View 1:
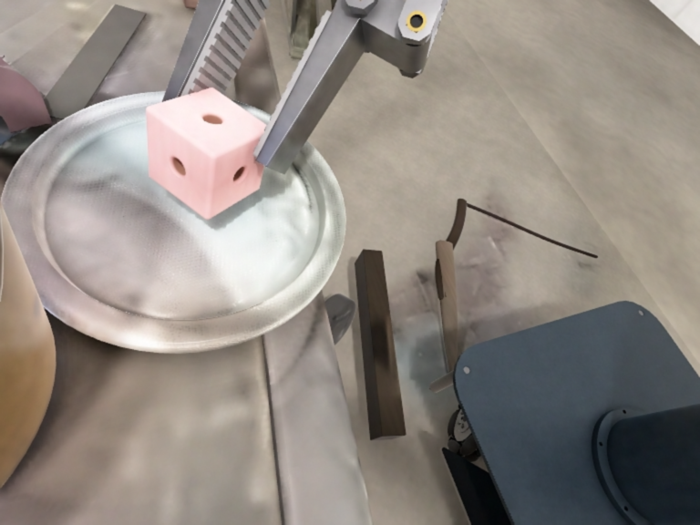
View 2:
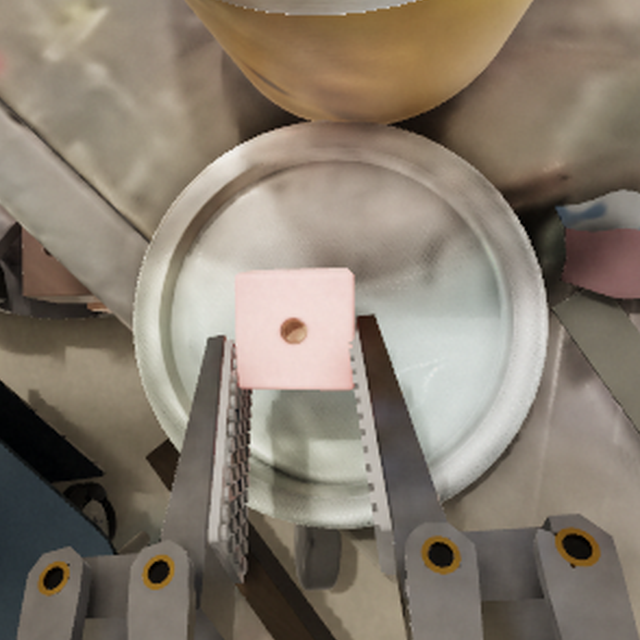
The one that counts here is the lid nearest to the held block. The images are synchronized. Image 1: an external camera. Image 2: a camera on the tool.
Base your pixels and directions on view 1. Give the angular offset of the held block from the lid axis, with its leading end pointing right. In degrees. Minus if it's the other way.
-6
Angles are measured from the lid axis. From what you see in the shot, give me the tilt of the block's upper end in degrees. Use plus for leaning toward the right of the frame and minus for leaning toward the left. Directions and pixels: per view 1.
6°
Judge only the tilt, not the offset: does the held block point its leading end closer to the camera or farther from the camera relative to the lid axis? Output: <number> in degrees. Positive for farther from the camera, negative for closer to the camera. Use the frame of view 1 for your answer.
-8
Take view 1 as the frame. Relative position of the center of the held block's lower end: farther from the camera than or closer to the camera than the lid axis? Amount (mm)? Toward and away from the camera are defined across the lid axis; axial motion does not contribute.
4.9 mm closer
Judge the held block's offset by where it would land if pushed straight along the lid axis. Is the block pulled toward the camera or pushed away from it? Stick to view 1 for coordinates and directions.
pulled
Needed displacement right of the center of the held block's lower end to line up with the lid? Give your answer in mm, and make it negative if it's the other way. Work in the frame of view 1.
-4.8
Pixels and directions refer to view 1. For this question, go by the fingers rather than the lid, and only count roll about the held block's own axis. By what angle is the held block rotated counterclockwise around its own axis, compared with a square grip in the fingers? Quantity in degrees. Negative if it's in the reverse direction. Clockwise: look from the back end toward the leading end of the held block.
-8
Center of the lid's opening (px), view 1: (195, 194)
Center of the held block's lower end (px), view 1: (206, 183)
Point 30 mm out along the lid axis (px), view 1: (190, 140)
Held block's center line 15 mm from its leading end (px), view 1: (209, 152)
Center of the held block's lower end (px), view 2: (300, 317)
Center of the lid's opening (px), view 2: (325, 318)
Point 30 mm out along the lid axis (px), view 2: (320, 313)
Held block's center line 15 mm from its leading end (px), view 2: (297, 324)
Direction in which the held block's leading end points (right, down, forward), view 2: [0.16, -0.10, 0.98]
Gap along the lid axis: 12.6 mm
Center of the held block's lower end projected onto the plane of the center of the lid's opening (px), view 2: (304, 319)
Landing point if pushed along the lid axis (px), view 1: (207, 203)
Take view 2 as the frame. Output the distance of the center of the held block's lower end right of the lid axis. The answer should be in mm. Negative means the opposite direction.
-6.9
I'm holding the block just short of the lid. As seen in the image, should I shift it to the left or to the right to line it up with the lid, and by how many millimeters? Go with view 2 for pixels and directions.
To the right, 6.9 mm
